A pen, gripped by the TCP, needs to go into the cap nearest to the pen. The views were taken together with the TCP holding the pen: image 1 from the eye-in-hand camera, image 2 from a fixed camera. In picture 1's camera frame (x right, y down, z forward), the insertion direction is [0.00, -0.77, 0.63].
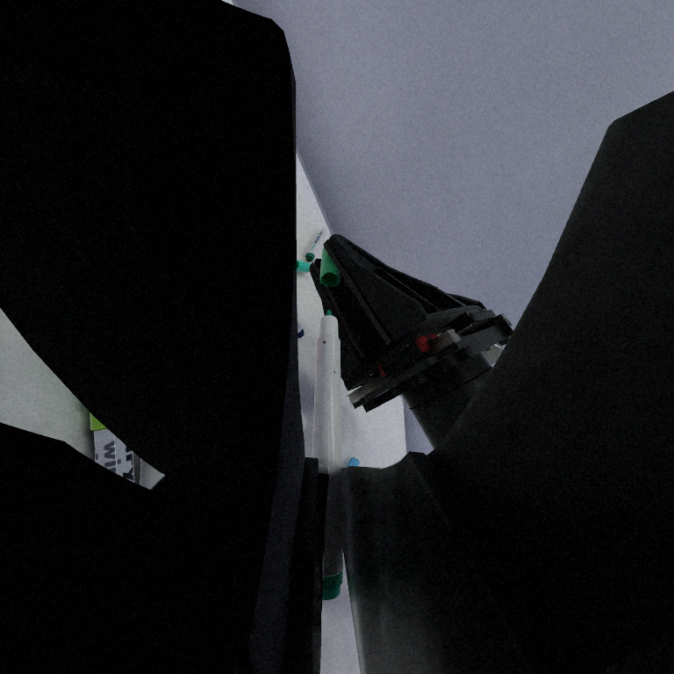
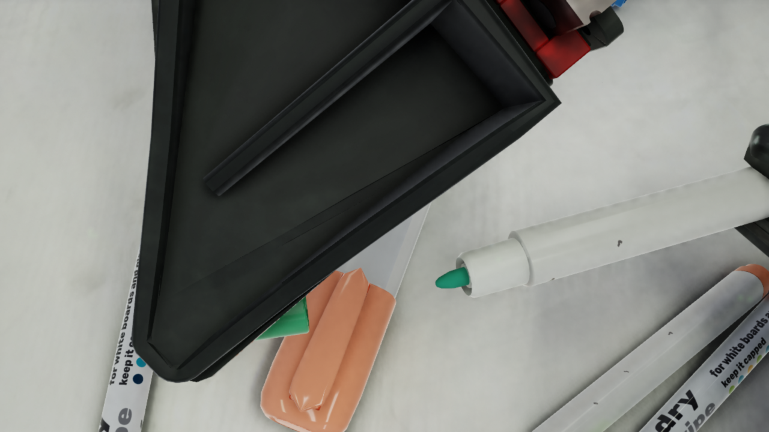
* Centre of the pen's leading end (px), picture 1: [329, 310]
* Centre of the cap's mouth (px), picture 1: [330, 279]
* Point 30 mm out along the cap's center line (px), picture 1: [329, 315]
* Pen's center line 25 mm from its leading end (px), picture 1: [328, 351]
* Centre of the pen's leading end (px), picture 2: [435, 284]
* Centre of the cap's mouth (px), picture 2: [305, 303]
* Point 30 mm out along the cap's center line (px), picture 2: [457, 281]
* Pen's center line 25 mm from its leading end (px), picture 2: [548, 252]
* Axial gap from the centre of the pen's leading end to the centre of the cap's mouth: 26 mm
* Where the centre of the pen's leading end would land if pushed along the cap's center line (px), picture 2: [305, 302]
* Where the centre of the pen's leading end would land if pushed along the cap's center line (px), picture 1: [329, 280]

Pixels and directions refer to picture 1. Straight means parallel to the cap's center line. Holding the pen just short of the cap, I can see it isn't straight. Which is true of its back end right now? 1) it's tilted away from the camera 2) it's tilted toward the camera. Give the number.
1

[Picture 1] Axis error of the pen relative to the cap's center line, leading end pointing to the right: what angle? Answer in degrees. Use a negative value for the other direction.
-1
